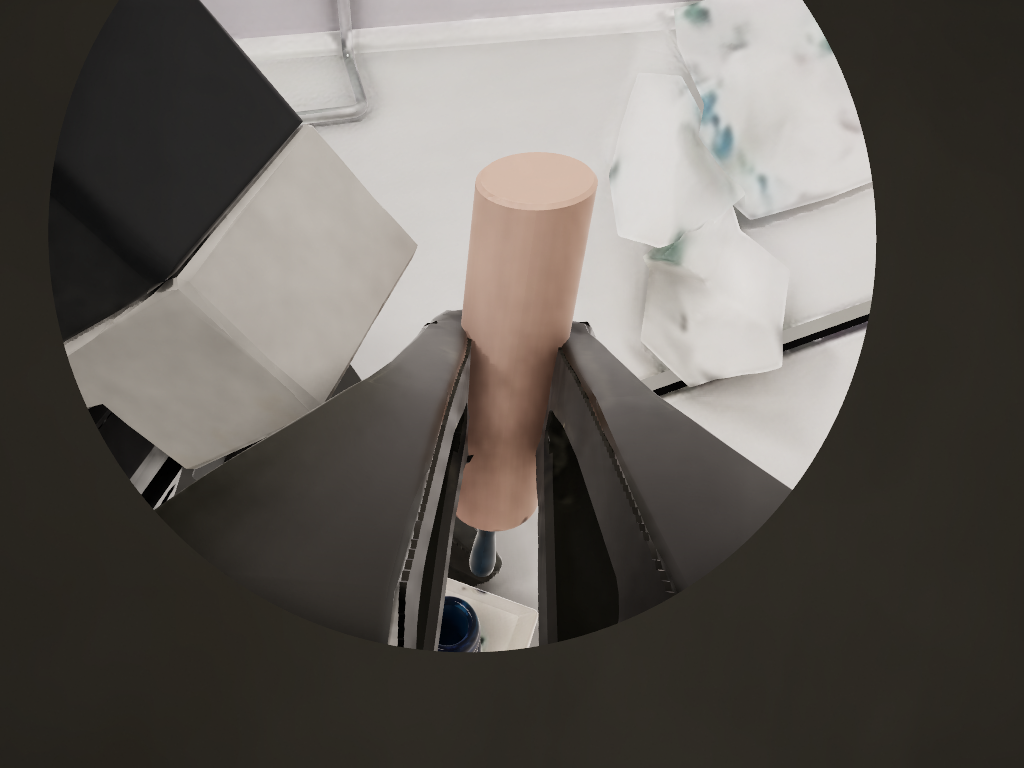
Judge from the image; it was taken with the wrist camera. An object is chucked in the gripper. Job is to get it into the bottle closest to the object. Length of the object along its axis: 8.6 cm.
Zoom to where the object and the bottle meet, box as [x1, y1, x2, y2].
[350, 470, 610, 730]
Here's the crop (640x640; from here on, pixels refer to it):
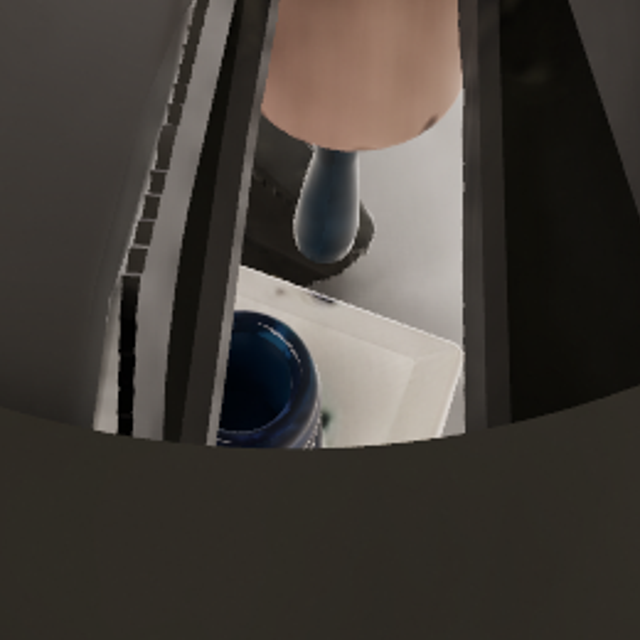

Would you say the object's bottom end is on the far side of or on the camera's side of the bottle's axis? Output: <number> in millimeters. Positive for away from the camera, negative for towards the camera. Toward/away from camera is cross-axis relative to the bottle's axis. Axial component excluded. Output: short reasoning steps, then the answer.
Leading end at (323, 244), bottle at (240, 377)
Gap along the axis ≈ 3.9 mm
Pushed straight in, it lands at (319, 267)
Its miss has a component of 118.5 px away from the camera
Scale that way ≈ 12.63 px/mm
Offset = 118.5 / 12.63 = 9.4 mm
So: 9.4

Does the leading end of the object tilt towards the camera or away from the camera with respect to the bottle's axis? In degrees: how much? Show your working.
If it were straight, the object would be seen about 26° from end-on
It's seen about 30° from end-on
Its top leans 30 - 26 = 4° away from the camera, so its leading end points towards the camera
So: Towards, 4°

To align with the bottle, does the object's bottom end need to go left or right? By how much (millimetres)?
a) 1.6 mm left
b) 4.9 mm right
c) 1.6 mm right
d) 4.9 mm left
d

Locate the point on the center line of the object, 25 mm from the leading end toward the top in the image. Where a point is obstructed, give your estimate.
(350, 52)

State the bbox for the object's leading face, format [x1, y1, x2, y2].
[293, 219, 352, 270]

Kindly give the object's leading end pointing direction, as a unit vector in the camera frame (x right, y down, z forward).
[-0.10, 0.67, 0.74]

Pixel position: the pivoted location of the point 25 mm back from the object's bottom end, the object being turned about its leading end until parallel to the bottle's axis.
(347, 77)
